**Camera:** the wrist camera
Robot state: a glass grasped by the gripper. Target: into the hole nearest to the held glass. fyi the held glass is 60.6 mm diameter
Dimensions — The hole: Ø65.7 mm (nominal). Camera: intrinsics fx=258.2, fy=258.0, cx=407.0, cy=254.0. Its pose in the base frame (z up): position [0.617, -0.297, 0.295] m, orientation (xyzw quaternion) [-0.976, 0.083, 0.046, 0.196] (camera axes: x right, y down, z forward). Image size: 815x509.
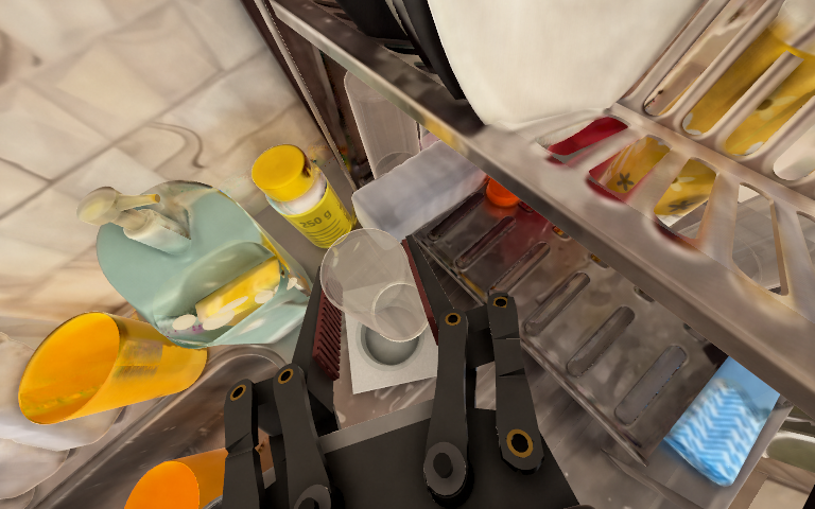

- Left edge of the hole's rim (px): [360, 333]
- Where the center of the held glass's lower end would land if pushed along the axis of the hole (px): [404, 315]
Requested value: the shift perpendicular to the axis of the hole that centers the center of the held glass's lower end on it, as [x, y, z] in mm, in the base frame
[-19.3, -16.4, 0.0]
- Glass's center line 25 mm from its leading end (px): [396, 305]
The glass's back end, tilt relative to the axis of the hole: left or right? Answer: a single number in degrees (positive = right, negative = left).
-1
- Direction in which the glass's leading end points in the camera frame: [0.14, 0.38, 0.91]
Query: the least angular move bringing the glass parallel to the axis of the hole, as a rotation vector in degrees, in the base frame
[1, 1, 0]
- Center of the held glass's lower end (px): [400, 310]
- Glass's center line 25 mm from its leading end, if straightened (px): [396, 305]
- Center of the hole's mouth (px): [389, 333]
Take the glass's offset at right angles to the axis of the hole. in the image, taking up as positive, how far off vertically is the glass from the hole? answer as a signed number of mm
+19.0 mm
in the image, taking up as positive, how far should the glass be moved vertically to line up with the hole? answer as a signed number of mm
-19.0 mm
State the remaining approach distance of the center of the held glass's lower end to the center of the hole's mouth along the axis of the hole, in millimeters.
Hard to tell from nearly end-on: probably 15 to 45 mm. A side view would help.
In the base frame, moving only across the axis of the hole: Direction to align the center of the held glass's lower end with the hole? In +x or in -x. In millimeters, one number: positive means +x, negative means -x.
-19.3
